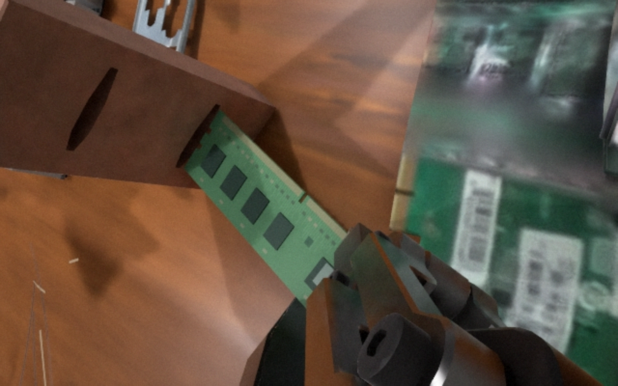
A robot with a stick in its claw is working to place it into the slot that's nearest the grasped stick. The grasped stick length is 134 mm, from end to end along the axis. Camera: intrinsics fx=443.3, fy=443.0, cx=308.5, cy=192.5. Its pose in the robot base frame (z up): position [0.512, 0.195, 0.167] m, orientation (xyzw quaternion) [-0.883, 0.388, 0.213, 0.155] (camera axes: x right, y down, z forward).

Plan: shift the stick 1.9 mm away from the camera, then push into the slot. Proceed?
No. That move goes the wrong way. Move the stick 1.9 mm towards the camera. Then push it straight in.

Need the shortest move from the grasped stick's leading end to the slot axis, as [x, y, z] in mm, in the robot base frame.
[0.1, 0.0, 2.0]

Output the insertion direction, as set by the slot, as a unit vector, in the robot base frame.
[0.00, 1.00, 0.00]

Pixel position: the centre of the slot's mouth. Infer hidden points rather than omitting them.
(197, 137)

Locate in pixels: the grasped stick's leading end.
(202, 139)

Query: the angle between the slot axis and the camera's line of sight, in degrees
49

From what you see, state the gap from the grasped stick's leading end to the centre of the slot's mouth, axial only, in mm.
1.0

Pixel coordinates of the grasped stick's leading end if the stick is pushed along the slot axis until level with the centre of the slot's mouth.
(200, 138)
